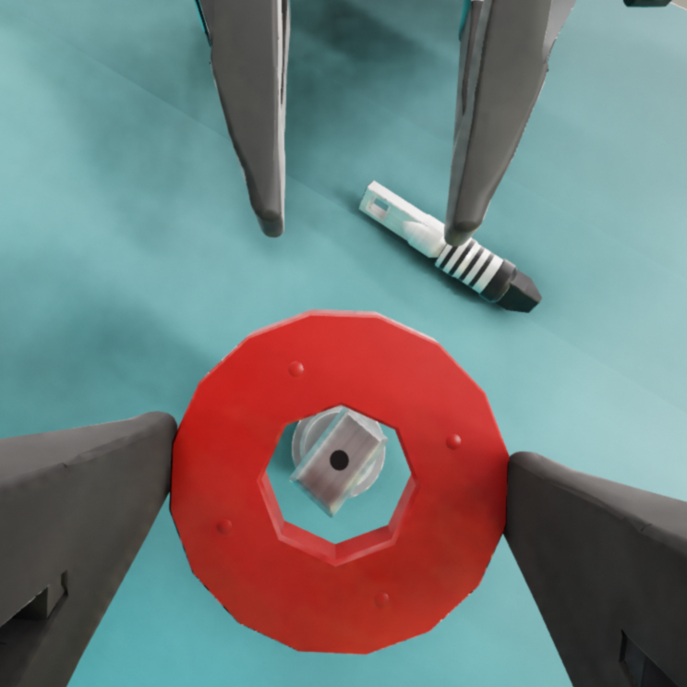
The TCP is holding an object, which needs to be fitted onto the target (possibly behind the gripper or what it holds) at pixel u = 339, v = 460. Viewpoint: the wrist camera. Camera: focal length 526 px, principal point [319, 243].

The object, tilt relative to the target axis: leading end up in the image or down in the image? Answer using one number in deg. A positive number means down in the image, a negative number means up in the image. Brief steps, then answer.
Leading end at [337, 468]
10 mm back along its center line: [339, 503]
If it were straight, that would be at [337, 475]
The difference has a component of 28.8 px down in the image
At about 9.35 px/mm, that's 28.8 / 9.35 = 3.1 mm
Its rear end leans asin(3.1 / 10) = 18° that way, so its leading end points up in the image
So: -18
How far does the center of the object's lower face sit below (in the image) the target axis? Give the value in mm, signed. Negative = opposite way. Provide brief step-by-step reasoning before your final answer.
Leading end at [337, 468], target at [339, 460]
Gap along the axis ≈ 11.7 mm
Pushed straight on, it lands at [337, 461]
Its miss has a component of 1.6 px down in the image
Scale that way ≈ 6.88 px/mm
Offset = 1.6 / 6.88 = 0.2 mm
So: 0.2
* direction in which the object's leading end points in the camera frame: [0.01, 0.01, 1.00]
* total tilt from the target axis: 18°
